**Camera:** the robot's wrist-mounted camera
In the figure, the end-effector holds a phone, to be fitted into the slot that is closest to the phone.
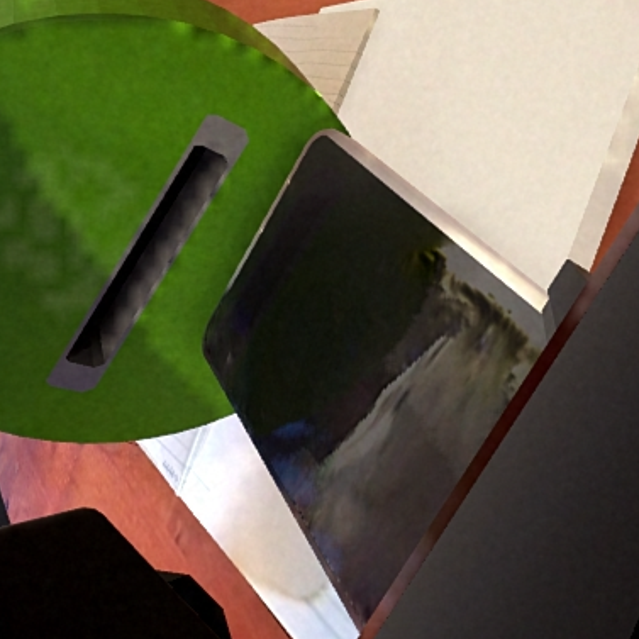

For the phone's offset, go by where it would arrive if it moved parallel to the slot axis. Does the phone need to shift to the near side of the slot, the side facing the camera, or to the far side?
far
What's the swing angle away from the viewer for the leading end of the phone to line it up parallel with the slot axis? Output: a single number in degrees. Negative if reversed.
-1
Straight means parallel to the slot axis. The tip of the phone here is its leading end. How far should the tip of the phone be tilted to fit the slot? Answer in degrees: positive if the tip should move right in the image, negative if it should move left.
+7°
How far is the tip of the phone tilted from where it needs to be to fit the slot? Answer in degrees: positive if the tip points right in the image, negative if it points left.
-7°
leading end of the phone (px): (268, 238)
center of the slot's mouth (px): (146, 262)
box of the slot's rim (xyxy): [63, 142, 232, 369]
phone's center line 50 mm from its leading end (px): (341, 325)
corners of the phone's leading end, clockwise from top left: (312, 129), (338, 143), (228, 338), (199, 331)
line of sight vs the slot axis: 31 degrees
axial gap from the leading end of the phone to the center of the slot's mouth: 8.6 mm
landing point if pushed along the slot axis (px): (261, 224)
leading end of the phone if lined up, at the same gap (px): (150, 277)
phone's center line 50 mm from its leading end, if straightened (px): (318, 337)
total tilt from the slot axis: 7 degrees
